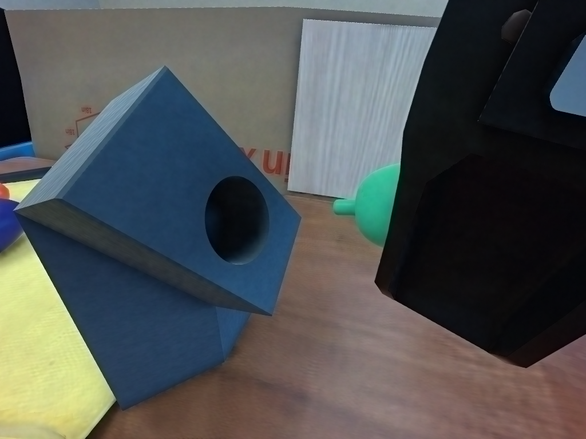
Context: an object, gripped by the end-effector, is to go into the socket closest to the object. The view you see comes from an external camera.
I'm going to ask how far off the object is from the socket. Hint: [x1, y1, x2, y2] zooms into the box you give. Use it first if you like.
[190, 40, 490, 340]
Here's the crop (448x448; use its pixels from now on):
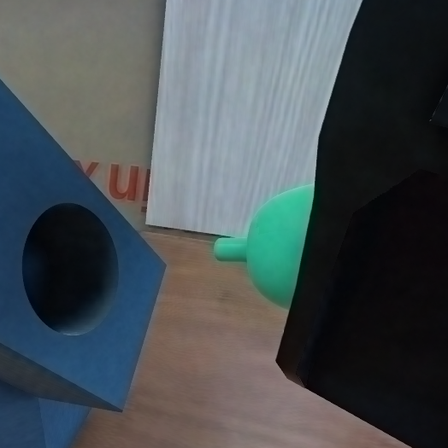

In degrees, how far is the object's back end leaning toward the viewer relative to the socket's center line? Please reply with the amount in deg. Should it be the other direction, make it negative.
-6.1

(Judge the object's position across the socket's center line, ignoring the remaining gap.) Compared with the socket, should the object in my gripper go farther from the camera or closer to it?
It should go closer to the camera.

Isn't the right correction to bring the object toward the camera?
Yes

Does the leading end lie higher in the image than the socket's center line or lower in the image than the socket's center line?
higher

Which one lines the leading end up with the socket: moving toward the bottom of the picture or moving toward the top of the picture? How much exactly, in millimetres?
1.4 mm down

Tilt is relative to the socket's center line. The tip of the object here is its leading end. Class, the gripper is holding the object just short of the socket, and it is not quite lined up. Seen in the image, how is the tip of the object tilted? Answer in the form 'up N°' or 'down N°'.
up 5.5°

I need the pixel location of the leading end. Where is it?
(216, 249)

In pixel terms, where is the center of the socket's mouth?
(76, 268)

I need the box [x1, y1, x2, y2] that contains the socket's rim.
[22, 203, 118, 335]

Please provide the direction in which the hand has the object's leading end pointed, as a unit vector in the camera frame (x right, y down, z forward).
[-0.88, -0.03, 0.47]

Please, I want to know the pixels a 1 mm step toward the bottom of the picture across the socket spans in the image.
4.8

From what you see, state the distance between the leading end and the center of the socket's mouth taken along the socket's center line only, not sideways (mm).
28.4

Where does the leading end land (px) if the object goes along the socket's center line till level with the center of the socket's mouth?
(100, 260)

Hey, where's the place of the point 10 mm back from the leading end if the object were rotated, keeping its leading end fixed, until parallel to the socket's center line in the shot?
(269, 244)

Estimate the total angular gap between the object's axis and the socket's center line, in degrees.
8.2
